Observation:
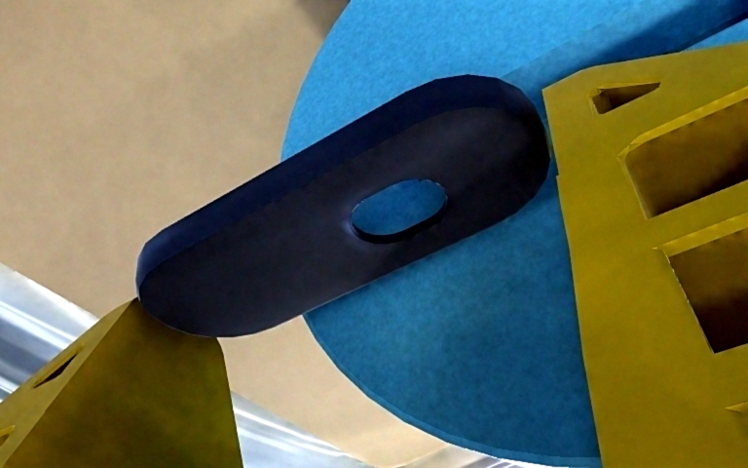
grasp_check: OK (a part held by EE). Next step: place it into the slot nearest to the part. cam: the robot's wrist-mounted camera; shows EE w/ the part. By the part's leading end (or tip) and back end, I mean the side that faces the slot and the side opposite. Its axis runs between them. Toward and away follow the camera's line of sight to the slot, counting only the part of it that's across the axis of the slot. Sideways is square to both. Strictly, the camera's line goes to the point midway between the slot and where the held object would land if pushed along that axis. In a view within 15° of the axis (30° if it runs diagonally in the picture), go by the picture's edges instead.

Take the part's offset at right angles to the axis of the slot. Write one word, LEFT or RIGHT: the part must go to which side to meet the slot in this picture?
RIGHT

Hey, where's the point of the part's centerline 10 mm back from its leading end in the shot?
(331, 229)

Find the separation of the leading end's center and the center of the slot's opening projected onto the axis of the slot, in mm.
9.7

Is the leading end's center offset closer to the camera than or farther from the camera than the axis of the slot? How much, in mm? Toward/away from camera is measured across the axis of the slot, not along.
11.3 mm closer

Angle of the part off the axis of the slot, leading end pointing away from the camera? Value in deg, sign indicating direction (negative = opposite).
-3.8

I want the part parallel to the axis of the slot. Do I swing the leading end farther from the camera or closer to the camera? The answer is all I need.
Farther

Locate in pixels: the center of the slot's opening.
(560, 77)

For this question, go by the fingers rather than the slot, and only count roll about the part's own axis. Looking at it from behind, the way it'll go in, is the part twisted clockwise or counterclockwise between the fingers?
counterclockwise

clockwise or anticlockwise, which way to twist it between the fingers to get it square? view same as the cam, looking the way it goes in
clockwise

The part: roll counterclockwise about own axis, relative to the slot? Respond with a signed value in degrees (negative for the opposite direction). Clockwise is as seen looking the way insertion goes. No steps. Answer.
+2.5

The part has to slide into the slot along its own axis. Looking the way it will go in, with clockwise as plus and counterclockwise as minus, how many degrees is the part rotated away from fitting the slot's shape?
-2.5°

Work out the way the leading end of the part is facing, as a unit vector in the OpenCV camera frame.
[0.51, 0.47, 0.72]

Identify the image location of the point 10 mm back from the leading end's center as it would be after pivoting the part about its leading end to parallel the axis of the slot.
(329, 237)

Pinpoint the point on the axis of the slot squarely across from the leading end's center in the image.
(535, 32)

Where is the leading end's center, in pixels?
(377, 268)

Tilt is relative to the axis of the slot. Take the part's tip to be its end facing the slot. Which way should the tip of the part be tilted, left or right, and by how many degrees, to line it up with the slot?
Right, 3.6 degrees

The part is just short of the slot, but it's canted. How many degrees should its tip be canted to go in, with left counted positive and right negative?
-3.6°

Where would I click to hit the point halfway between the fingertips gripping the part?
(343, 223)
